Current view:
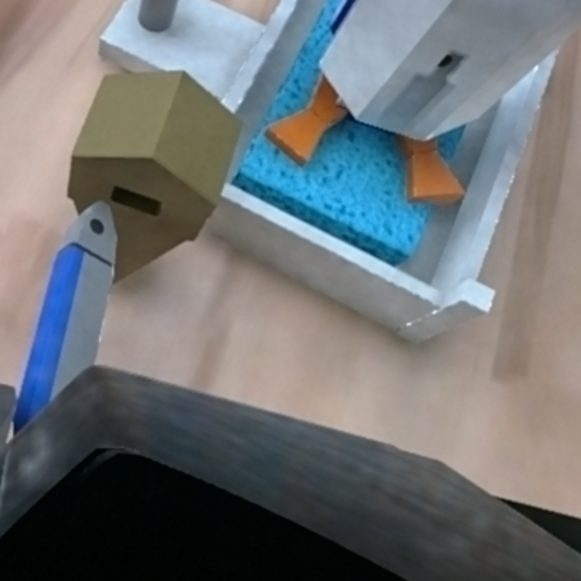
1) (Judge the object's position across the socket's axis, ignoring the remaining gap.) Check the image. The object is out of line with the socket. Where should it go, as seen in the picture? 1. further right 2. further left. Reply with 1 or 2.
1
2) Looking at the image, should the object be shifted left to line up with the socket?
No
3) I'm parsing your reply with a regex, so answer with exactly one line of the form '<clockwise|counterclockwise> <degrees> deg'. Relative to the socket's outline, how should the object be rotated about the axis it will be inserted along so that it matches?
counterclockwise 27 deg
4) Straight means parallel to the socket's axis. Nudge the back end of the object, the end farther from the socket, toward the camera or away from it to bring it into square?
Away from it
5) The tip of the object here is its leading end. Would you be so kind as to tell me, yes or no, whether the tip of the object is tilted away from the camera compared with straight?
Yes
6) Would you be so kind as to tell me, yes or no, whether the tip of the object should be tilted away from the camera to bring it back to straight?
No
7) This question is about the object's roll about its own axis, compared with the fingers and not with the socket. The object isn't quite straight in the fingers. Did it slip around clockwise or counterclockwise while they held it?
It slipped around clockwise, 22 degrees.
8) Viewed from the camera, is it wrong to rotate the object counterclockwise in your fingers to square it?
No
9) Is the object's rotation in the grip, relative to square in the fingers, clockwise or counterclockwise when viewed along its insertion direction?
Clockwise
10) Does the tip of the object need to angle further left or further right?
Further right
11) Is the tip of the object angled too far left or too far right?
Too far left
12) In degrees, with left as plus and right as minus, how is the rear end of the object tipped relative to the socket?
-7°
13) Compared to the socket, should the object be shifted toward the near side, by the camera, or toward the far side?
Toward the far side, 1 mm.
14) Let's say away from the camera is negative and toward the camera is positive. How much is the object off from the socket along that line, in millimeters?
+1 mm
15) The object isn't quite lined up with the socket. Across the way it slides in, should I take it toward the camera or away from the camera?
away
